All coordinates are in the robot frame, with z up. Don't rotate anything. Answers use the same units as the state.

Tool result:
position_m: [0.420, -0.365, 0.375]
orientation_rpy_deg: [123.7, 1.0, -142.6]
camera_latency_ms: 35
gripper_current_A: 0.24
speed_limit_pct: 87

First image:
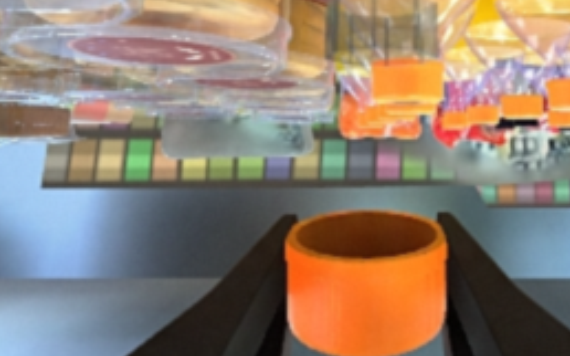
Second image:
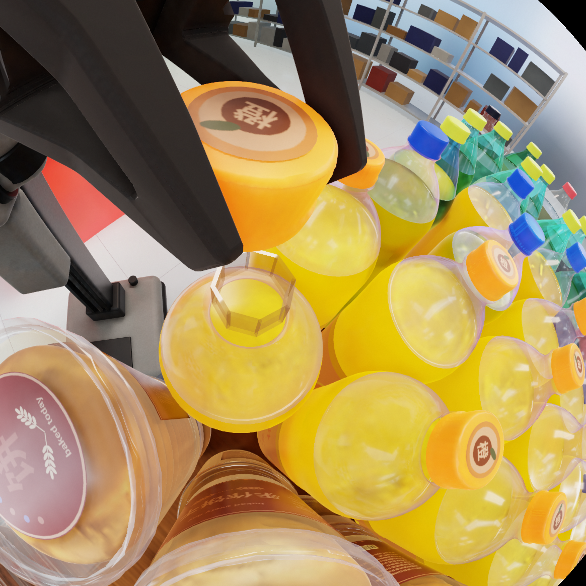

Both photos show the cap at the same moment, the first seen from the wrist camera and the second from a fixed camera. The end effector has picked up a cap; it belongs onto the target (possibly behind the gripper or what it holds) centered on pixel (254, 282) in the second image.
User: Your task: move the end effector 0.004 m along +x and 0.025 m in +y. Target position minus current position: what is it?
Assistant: [0.004, 0.025, 0.000]
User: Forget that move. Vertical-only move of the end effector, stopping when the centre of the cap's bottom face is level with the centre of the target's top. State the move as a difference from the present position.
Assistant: [0.000, 0.000, -0.036]
